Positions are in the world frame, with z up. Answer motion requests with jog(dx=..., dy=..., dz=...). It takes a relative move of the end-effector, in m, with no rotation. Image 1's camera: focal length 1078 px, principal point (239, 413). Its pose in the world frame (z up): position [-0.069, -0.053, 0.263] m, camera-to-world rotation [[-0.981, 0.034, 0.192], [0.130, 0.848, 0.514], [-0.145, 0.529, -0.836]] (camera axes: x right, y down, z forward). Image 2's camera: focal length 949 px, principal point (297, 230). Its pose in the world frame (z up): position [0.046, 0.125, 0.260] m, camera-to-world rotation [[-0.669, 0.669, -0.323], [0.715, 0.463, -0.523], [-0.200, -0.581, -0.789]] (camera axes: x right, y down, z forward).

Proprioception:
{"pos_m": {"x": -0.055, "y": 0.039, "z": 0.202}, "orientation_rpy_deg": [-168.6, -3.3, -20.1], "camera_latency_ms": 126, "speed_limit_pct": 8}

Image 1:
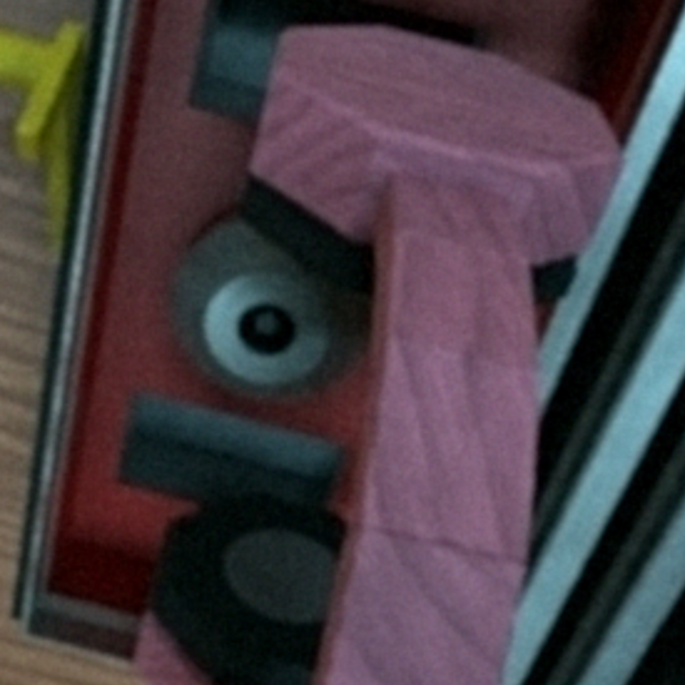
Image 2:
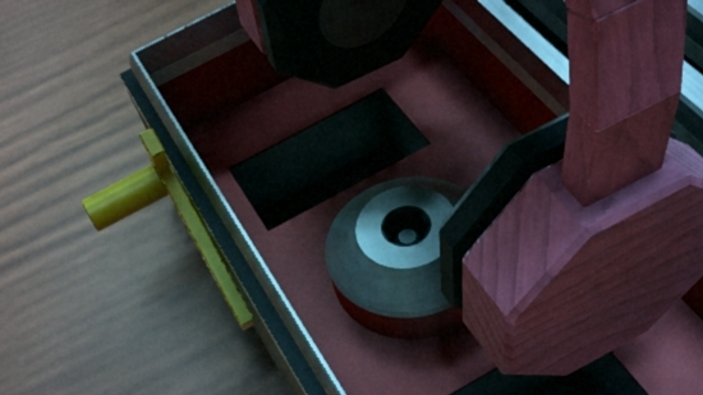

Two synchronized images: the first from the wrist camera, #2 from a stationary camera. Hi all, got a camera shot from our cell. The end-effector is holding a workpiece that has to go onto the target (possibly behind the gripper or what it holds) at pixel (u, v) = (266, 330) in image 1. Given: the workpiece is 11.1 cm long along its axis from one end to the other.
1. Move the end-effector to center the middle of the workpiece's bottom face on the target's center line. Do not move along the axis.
jog(dx=0.013, dy=-0.001, dz=0.000)
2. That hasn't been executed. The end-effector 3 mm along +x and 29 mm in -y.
jog(dx=0.003, dy=-0.029, dz=0.000)
